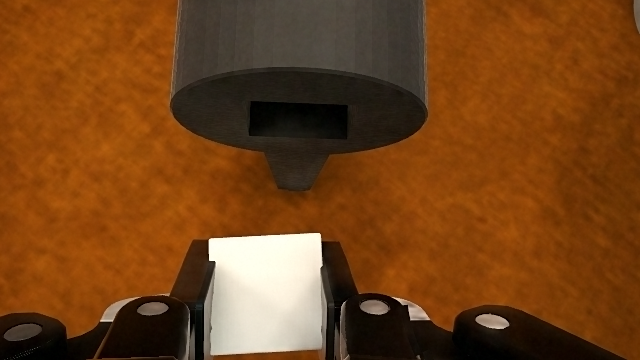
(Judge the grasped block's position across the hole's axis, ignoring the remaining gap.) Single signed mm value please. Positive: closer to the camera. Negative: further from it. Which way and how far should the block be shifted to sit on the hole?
9
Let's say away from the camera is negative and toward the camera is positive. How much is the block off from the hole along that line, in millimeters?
-9 mm
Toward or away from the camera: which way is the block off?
Away from the camera
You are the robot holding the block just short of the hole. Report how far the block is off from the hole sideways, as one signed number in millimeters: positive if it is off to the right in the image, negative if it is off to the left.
-6 mm
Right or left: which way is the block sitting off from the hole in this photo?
left
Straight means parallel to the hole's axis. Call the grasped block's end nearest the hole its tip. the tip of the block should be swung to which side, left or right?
right
